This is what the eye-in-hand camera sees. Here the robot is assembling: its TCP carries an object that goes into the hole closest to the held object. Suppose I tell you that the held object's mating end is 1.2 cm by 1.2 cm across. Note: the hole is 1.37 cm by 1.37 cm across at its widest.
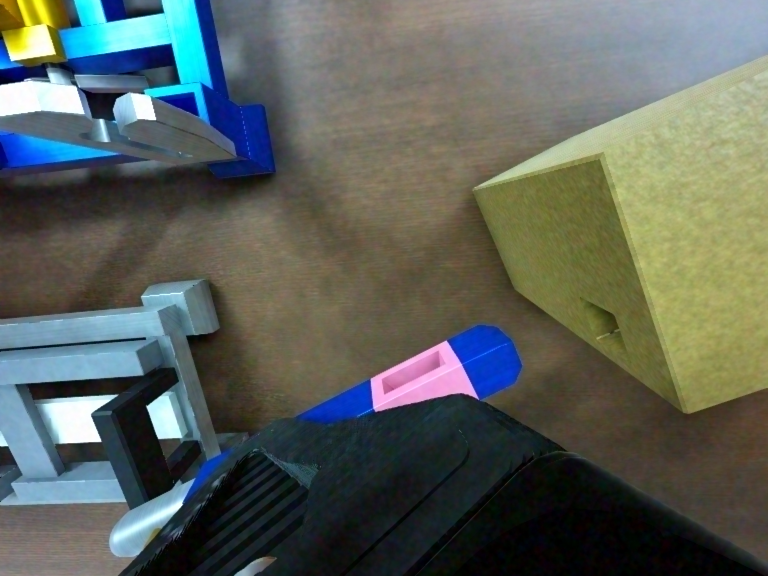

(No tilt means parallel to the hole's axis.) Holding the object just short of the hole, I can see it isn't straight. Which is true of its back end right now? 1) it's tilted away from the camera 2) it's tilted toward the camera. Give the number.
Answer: 2
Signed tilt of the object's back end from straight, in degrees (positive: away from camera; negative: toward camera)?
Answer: -6°
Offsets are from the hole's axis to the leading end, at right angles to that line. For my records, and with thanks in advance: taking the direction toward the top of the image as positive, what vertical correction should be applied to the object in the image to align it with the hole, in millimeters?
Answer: -4.5 mm
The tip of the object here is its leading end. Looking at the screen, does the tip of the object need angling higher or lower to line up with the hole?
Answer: Lower
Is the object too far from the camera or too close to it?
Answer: Too close to the camera, by 4.9 mm.
